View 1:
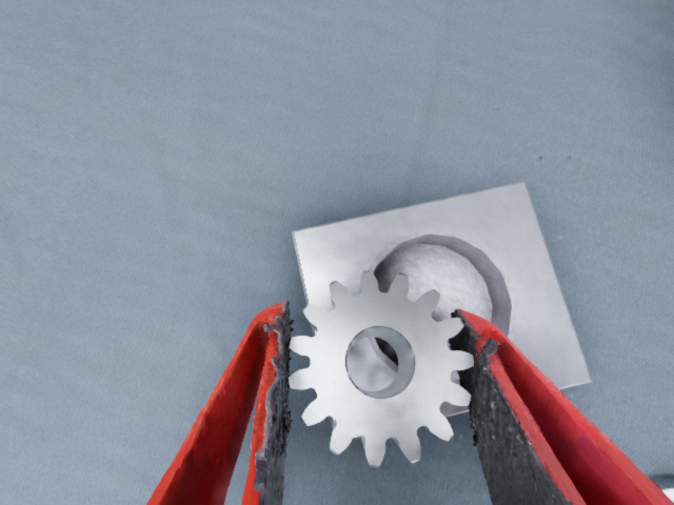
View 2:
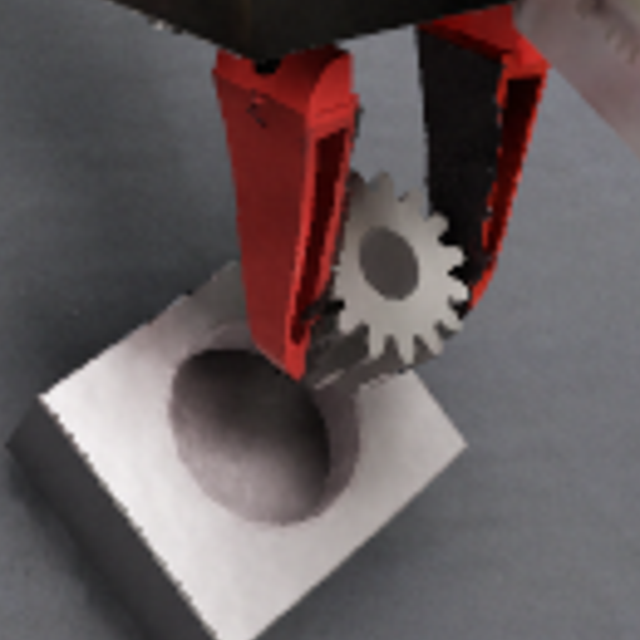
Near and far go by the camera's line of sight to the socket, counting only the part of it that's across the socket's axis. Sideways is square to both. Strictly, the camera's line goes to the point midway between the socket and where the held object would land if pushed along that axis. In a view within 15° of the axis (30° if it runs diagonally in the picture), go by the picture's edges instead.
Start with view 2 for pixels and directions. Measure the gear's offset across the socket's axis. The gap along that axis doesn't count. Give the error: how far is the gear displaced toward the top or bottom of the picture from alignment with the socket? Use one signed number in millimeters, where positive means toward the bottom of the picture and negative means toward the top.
-10 mm

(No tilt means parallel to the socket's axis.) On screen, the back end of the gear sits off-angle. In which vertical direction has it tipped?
Down

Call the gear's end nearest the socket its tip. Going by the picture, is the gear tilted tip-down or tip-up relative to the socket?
tip-up

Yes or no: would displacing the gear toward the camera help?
Yes
